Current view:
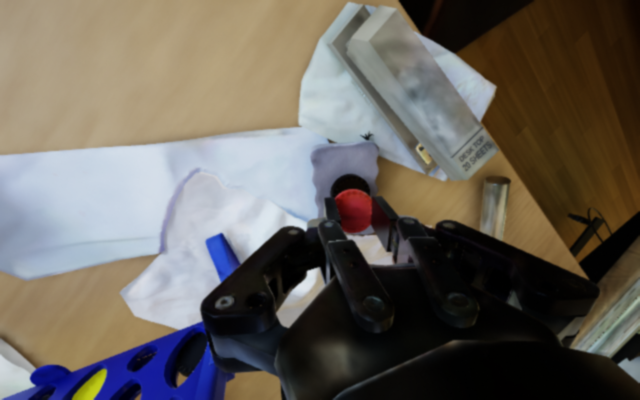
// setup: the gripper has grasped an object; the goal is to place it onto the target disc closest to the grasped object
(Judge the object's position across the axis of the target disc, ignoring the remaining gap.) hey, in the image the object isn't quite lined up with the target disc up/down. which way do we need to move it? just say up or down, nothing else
up
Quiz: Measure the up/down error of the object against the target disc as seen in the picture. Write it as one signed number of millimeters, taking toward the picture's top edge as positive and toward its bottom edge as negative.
-3.8 mm
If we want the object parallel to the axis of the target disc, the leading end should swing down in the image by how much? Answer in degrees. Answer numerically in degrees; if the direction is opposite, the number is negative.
-9
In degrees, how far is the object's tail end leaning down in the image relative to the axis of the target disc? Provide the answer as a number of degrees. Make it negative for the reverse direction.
-9
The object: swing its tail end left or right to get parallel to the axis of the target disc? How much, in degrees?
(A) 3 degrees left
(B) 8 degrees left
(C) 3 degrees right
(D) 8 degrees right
D
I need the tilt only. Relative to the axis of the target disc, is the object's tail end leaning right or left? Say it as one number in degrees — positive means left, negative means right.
8
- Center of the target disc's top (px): x=351, y=195
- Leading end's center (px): x=352, y=209
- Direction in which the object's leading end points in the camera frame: [-0.06, -0.24, 0.97]
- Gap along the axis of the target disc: 19.0 mm
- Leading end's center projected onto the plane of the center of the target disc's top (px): x=344, y=200
